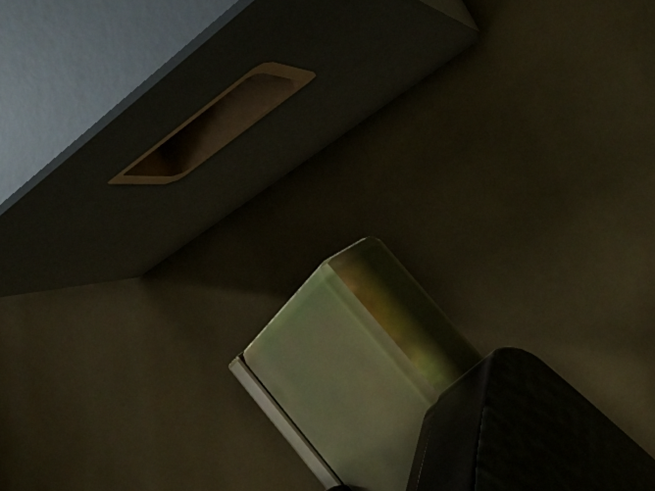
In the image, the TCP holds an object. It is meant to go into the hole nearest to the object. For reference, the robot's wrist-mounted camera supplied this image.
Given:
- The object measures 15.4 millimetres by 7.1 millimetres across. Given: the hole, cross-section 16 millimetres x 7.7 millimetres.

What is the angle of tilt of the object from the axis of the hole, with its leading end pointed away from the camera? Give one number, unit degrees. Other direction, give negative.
1
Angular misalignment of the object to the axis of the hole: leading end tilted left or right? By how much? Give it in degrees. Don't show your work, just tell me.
left, 14 degrees
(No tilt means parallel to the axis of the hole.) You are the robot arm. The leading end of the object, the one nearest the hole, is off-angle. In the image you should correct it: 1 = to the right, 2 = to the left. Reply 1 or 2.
1
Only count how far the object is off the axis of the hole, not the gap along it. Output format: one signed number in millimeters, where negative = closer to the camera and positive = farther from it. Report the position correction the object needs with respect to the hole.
4
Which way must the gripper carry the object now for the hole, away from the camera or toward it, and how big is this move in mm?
Away from the camera, 4 mm.
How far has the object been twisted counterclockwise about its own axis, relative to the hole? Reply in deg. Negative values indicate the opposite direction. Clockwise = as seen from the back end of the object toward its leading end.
15
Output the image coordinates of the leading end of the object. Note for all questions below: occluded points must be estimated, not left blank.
(297, 299)
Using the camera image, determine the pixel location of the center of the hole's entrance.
(212, 128)
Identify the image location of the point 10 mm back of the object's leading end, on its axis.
(380, 398)
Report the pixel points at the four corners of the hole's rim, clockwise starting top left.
(121, 175), (253, 70), (304, 81), (179, 176)
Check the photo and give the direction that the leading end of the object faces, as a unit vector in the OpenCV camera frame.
[-0.64, -0.75, 0.15]
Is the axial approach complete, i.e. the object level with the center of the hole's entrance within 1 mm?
no
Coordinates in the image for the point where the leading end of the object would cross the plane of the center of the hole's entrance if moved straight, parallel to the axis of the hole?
(206, 112)
